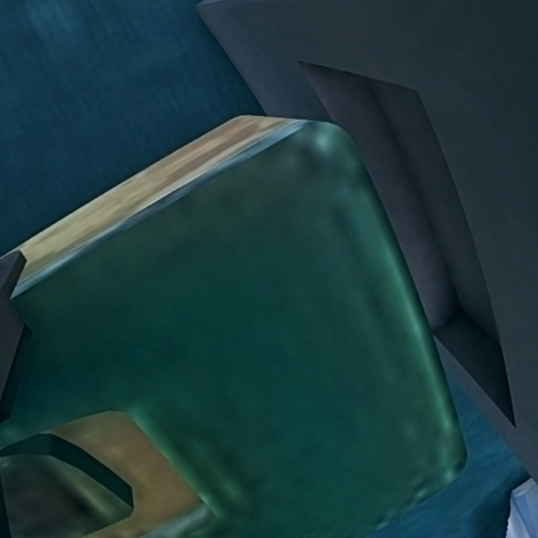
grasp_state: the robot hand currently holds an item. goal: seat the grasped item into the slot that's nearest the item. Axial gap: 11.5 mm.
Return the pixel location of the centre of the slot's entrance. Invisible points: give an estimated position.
[431, 257]
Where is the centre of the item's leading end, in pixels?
[378, 292]
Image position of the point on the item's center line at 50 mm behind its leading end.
[134, 443]
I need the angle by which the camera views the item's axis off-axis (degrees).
75°
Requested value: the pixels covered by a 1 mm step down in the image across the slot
5.6
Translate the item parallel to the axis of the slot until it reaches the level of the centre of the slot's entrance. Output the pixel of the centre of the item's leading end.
[428, 254]
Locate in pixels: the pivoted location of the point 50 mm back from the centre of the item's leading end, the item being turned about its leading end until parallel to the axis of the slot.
[145, 441]
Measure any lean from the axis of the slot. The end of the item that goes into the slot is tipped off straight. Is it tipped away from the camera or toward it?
away
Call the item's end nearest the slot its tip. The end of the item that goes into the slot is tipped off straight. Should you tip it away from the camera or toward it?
toward
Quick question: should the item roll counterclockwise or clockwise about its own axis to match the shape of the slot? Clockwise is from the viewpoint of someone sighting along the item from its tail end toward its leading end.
Clockwise
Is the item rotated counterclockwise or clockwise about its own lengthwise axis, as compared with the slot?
Counterclockwise
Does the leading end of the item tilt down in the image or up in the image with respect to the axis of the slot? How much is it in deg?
Down, 1°
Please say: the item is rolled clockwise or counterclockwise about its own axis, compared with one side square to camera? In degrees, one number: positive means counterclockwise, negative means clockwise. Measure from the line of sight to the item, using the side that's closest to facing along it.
-35
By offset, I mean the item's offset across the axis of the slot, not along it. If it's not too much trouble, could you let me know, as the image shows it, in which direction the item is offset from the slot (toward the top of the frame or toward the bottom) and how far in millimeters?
Toward the top of the frame, 0.7 mm
